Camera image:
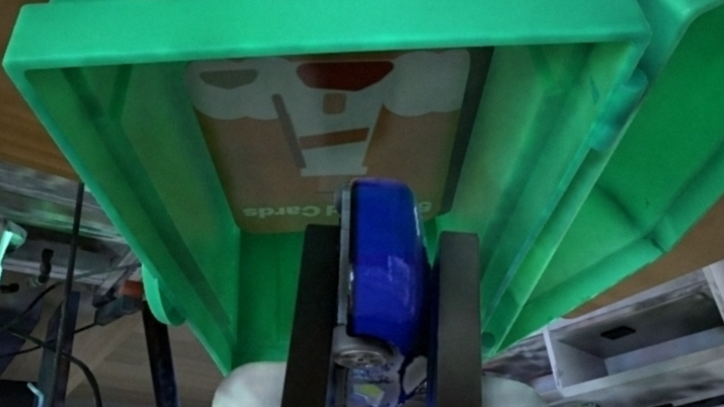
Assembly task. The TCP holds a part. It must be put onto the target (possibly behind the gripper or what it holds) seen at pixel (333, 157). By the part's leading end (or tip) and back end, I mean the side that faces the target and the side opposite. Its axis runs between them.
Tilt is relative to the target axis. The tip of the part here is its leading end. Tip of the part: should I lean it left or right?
Left.
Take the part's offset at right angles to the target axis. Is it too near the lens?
No
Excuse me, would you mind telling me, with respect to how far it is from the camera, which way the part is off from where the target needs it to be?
Too far from the camera
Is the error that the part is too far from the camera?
Yes
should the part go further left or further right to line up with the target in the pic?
further left
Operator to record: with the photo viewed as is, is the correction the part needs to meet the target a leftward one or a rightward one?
Leftward
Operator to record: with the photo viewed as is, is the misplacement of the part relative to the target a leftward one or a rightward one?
Rightward
